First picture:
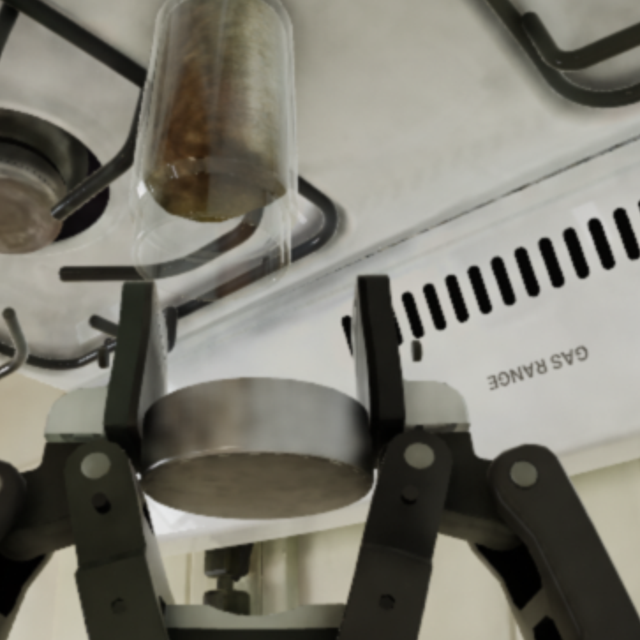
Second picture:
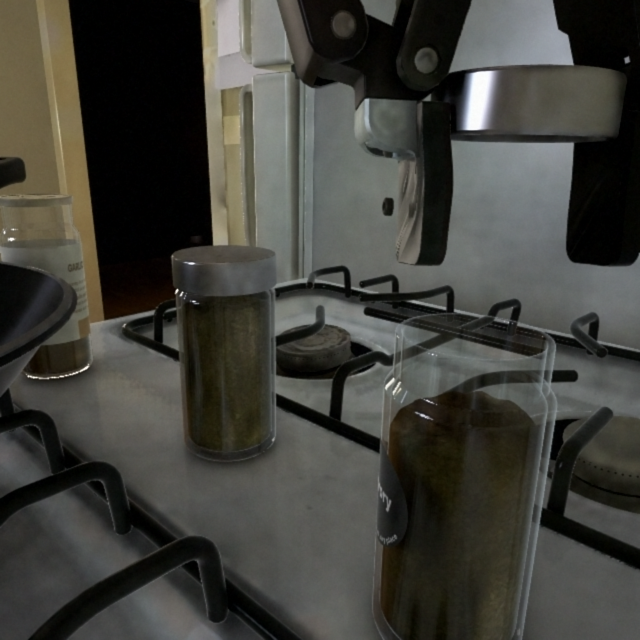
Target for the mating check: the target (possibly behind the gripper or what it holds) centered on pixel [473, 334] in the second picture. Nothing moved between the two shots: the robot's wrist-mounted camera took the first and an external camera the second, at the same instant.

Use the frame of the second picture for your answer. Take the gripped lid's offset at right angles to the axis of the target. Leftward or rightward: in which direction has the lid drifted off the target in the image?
Rightward
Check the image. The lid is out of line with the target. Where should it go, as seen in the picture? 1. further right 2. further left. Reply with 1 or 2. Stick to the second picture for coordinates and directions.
2
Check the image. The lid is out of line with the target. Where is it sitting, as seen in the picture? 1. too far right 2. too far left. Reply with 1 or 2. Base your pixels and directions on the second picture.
1
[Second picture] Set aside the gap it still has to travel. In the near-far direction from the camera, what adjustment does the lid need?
Move it nearer the camera.
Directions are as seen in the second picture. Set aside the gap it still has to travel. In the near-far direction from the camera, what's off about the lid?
It's too far from the camera.
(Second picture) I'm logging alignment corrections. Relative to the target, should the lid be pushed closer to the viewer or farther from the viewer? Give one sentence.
It should be pushed closer to the viewer.
